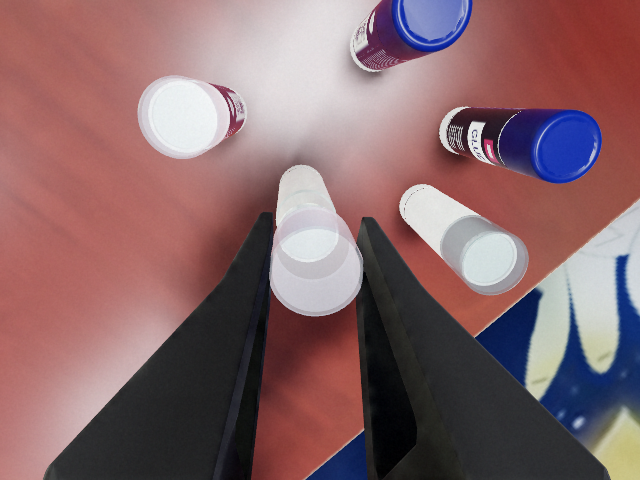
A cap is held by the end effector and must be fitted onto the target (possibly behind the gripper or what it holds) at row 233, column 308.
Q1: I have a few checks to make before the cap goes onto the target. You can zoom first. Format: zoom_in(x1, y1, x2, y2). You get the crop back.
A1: zoom_in(220, 160, 390, 330)
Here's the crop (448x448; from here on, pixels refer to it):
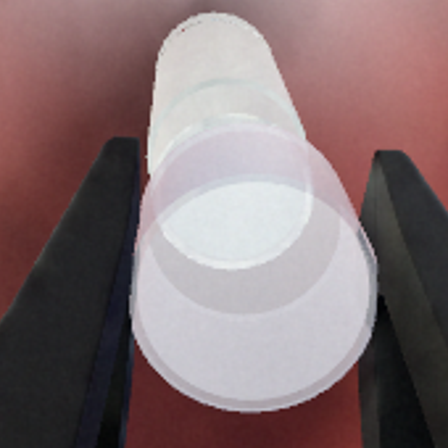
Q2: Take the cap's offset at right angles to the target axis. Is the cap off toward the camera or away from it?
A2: toward
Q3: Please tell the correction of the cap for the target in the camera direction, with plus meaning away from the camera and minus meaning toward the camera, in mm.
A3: +2.1 mm
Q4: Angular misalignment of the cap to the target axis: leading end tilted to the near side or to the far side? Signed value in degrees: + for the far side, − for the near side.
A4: +2
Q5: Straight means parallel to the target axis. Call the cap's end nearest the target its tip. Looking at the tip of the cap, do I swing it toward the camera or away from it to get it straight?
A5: Toward
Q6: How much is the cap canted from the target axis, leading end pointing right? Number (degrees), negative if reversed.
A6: 0
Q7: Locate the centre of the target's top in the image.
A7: (233, 194)
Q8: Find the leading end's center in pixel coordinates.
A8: (244, 224)
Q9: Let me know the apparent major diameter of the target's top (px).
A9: 163 px
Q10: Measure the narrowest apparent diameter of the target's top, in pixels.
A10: 155 px
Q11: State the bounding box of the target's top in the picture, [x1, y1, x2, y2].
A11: [151, 114, 314, 270]
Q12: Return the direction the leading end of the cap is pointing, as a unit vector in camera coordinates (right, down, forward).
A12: [-0.06, -0.28, 0.96]
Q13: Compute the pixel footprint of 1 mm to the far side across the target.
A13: 7.0
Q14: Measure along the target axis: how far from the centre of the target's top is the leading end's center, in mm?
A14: 19.6 mm
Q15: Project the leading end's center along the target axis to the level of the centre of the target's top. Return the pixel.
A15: (236, 178)
